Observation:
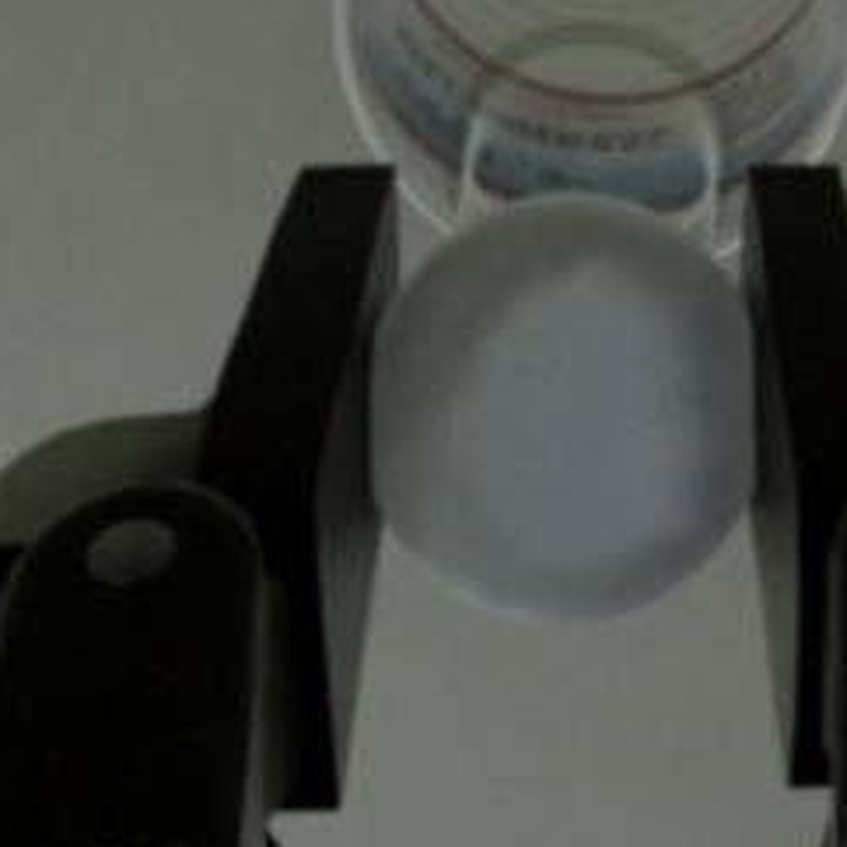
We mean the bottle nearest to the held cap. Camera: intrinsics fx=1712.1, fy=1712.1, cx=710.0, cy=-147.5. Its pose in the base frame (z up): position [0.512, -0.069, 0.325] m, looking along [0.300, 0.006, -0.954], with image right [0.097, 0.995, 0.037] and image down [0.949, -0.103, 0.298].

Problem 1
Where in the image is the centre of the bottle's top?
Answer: [588, 216]
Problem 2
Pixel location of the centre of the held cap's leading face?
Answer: [569, 388]
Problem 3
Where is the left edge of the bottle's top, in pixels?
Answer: [457, 209]
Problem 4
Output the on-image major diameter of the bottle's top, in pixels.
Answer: 258 px
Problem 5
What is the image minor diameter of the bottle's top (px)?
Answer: 226 px
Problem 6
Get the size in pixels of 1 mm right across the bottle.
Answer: 11.5
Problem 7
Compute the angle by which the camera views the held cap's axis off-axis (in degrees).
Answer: 8°
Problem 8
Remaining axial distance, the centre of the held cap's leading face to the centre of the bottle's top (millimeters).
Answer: 25.0 mm
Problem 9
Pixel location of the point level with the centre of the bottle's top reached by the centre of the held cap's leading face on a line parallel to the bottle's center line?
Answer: [581, 217]
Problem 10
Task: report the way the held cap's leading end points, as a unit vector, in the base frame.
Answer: [0.44, -0.07, -0.89]
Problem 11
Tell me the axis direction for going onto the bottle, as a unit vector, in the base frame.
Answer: [0.00, 0.00, -1.00]
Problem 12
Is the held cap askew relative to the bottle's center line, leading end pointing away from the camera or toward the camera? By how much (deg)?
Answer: Away, 27°
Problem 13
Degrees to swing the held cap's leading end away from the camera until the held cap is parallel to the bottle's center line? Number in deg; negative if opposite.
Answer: -27
